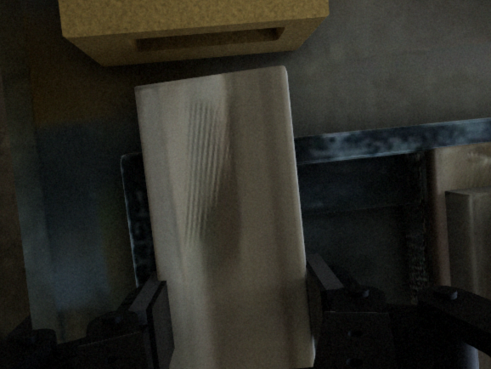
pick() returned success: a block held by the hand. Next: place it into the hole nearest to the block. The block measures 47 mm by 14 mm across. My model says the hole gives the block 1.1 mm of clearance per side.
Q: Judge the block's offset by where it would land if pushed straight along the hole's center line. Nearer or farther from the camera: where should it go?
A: farther

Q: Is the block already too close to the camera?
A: Yes
